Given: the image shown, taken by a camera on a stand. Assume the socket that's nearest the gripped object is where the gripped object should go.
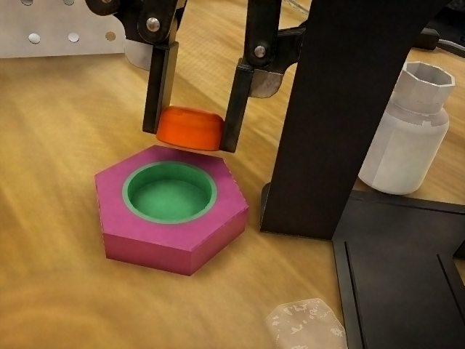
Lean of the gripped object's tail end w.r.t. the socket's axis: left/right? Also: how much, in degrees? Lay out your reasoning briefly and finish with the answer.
Leading end at [188, 143]
10 mm back along its center line: [192, 121]
If it were straight, that would be at [189, 124]
The difference has a component of 3.1 px right
At about 2.33 px/mm, that's 3.1 / 2.33 = 1.3 mm
Its tail end leans asin(1.3 / 10) = 7° that way, so its leading end points left
So: 7 degrees right

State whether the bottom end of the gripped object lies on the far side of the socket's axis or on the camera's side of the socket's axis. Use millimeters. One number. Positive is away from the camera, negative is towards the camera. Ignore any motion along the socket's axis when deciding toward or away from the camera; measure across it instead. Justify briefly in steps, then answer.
Leading end at [188, 143], socket at [170, 189]
Gap along the axis ≈ 11.1 mm
Pushed straight in, it lands at [187, 163]
Its miss has a component of 26.7 px away from the camera
Scale that way ≈ 1.45 px/mm
Offset = 26.7 / 1.45 = 18.4 mm
So: 18.4

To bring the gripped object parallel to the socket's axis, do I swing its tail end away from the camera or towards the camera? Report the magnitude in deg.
27 degrees towards

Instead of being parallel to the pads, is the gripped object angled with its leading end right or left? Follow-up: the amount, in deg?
2 degrees right
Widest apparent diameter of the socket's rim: 84 px
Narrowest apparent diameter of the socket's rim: 56 px
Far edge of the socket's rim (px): [171, 163]
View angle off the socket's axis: 48 degrees
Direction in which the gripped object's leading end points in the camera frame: [-0.19, 0.96, 0.20]
